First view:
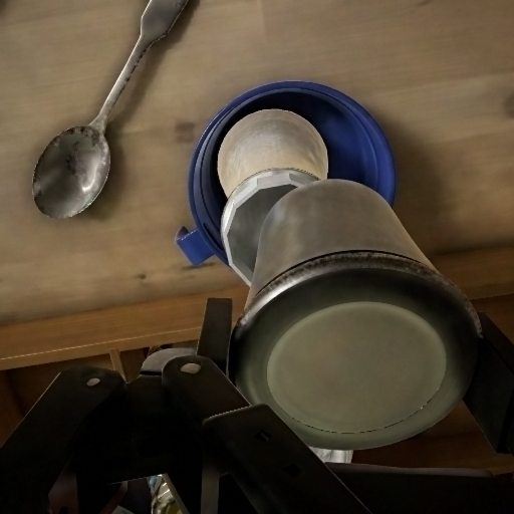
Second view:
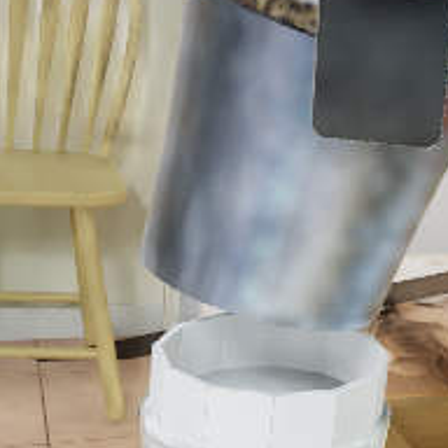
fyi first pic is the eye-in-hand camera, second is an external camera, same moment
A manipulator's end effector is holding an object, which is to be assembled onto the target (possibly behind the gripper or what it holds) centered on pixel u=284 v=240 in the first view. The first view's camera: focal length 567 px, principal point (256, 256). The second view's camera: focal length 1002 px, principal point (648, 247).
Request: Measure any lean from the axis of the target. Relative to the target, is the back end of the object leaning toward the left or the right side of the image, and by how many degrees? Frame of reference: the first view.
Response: Toward the left side, 3 degrees

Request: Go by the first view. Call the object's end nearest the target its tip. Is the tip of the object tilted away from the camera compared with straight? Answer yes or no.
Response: no

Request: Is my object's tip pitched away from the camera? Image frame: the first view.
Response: No.

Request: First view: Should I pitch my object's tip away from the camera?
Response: Yes.

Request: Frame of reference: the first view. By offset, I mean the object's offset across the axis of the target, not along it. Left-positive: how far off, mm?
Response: -15.0 mm

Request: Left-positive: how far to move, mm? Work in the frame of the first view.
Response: 15.0 mm

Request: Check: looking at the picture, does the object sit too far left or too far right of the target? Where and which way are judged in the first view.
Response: Too far right
